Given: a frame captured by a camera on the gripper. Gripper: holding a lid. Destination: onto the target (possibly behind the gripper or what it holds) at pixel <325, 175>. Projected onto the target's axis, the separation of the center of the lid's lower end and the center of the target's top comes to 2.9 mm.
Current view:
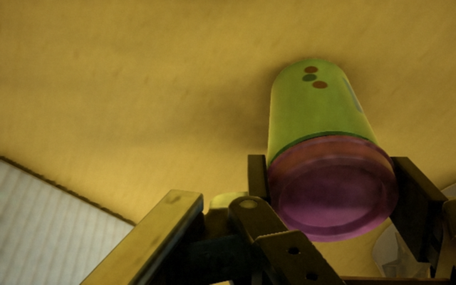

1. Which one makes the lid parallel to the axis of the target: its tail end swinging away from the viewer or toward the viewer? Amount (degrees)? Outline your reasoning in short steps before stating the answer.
If it were straight, the lid would be seen about 49° from end-on
It's seen about 48° from end-on
Its tail end leans 49 - 48 = 1° toward the viewer, so its leading end points away from the viewer
Answer: 1° away
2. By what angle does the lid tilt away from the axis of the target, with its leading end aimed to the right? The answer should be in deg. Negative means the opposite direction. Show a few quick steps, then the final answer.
Leading end at (327, 184)
10 mm back along its center line: (332, 205)
If it were straight, that would be at (331, 205)
The difference has a component of 0.4 px to the right
At about 2.85 px/mm, that's 0.4 / 2.85 = 0.1 mm
Its tail end leans asin(0.1 / 10) = 1° that way, so its leading end points to the left
Answer: -1
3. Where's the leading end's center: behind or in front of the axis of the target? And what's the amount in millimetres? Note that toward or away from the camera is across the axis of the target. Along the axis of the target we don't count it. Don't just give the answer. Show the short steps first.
Leading end at (327, 184), target at (325, 175)
Gap along the axis ≈ 2.9 mm
Pushed straight on, it lands at (326, 179)
Its miss has a component of 3.3 px away from the viewer
Scale that way ≈ 1.79 px/mm
Offset = 3.3 / 1.79 = 1.8 mm
Answer: 1.8 mm behind
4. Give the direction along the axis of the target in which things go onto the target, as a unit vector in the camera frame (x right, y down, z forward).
[0.03, -0.67, 0.74]
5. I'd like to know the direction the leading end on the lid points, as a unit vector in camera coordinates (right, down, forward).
[0.02, -0.65, 0.76]
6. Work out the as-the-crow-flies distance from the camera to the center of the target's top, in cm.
16.7 cm
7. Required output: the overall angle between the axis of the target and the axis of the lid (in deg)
1
